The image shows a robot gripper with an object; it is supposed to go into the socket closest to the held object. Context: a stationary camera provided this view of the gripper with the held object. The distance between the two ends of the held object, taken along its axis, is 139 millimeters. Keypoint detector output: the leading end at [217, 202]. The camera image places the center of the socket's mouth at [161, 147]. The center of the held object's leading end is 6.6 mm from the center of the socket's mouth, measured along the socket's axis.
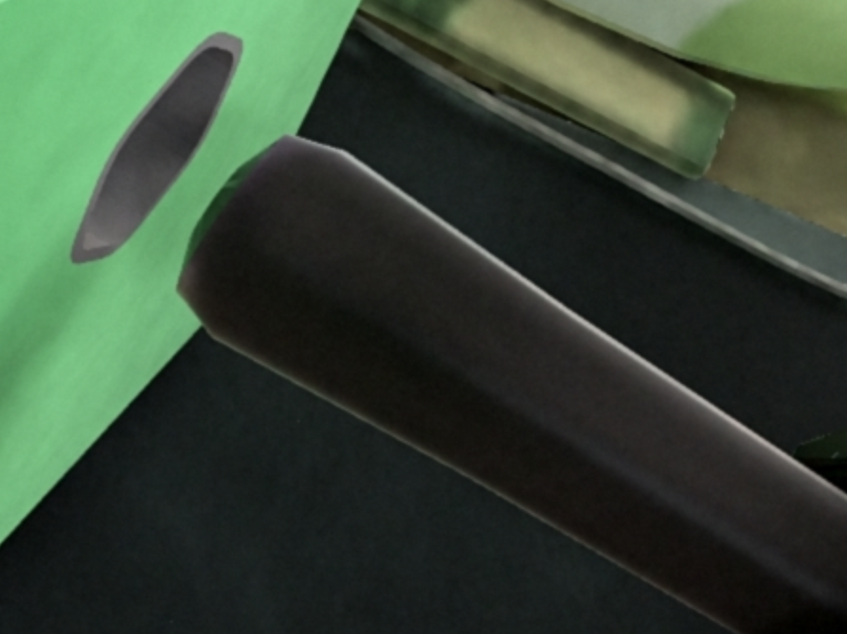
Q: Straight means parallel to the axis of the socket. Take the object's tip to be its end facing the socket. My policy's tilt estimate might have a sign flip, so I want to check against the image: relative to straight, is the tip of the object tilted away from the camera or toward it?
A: The tip is tilted toward the camera.
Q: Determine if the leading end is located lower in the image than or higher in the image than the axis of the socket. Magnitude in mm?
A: lower, 1.6 mm
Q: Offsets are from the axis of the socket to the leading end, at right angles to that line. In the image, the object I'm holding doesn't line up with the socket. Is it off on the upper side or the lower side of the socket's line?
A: lower
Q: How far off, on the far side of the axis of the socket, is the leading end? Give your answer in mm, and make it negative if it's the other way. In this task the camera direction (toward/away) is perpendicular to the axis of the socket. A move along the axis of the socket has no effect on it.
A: -1.6
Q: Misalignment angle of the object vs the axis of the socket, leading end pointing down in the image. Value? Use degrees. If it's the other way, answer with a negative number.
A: -2
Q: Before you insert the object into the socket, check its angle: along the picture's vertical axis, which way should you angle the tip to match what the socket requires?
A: Down
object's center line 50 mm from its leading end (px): [702, 505]
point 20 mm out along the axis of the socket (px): [370, 269]
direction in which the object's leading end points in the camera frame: [-0.81, -0.55, -0.20]
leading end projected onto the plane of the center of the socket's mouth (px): [147, 161]
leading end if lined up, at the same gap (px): [231, 188]
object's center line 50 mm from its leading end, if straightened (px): [720, 494]
